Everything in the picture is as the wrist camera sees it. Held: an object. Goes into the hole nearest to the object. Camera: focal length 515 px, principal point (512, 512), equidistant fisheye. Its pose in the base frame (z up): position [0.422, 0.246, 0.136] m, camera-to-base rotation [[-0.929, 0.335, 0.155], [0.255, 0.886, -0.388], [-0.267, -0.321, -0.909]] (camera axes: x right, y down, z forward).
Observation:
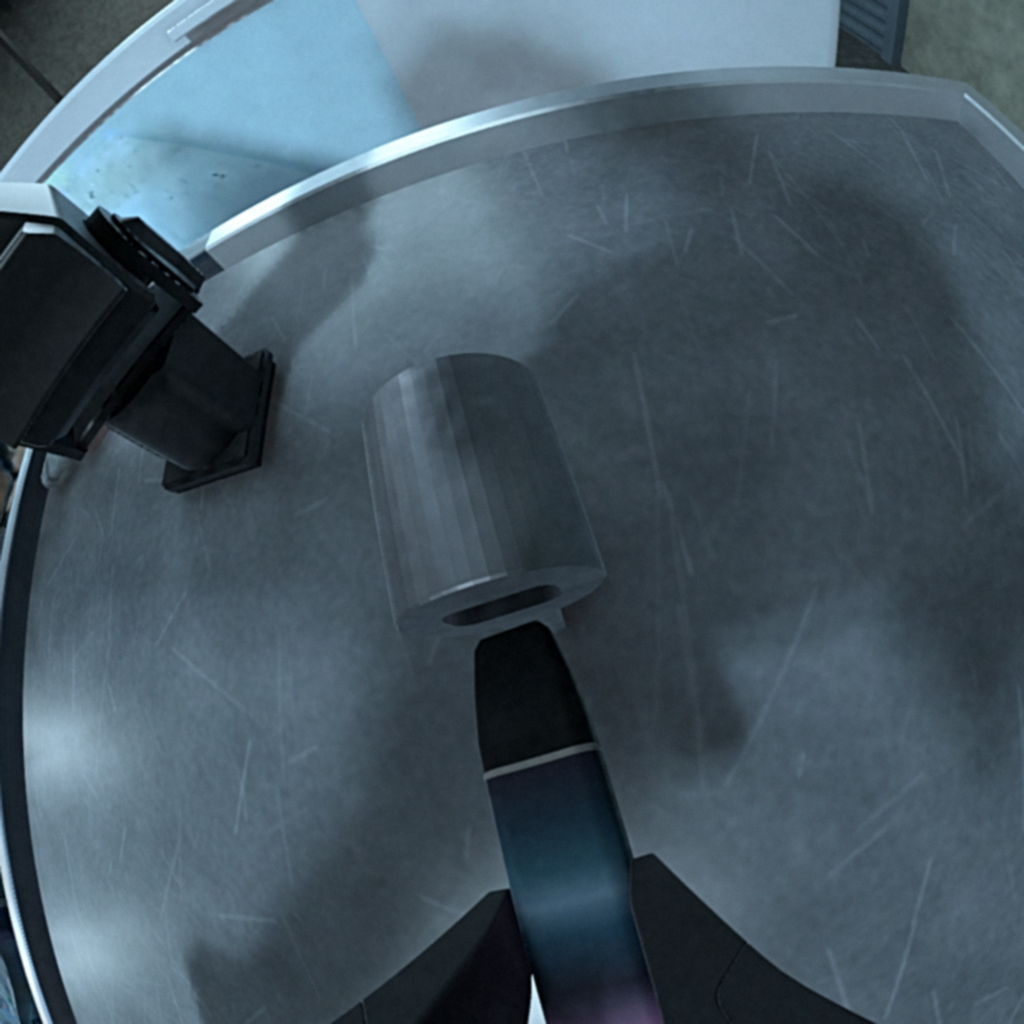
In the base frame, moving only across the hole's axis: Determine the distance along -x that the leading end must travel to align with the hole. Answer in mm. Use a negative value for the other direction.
-1
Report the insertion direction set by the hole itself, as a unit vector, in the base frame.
[0.00, -1.00, 0.00]
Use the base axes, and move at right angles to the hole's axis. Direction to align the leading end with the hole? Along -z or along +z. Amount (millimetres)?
-z, 3 mm
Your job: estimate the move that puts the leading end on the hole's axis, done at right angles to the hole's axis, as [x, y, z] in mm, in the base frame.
[1.0, 0.0, -3.5]
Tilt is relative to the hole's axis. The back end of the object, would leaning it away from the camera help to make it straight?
Yes
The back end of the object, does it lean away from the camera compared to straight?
No
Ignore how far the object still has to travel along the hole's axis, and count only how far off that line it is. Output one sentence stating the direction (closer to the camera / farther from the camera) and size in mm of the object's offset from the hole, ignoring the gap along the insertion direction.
The object is 4 mm closer to the camera.
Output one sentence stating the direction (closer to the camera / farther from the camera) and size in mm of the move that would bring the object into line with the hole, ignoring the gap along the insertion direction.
Move it 4 mm farther from the camera.
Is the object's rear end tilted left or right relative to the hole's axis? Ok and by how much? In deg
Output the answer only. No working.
Left, 1°
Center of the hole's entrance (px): (502, 607)
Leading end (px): (510, 633)
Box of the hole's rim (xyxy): [441, 584, 562, 626]
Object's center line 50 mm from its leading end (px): (575, 883)
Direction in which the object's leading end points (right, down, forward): [-0.22, -0.77, 0.60]
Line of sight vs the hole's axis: 77°
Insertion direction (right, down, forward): [-0.25, -0.89, 0.39]
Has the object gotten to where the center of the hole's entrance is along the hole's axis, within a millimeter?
No
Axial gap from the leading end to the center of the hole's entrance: 7 mm
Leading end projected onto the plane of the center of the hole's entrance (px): (502, 603)
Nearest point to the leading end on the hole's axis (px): (510, 636)
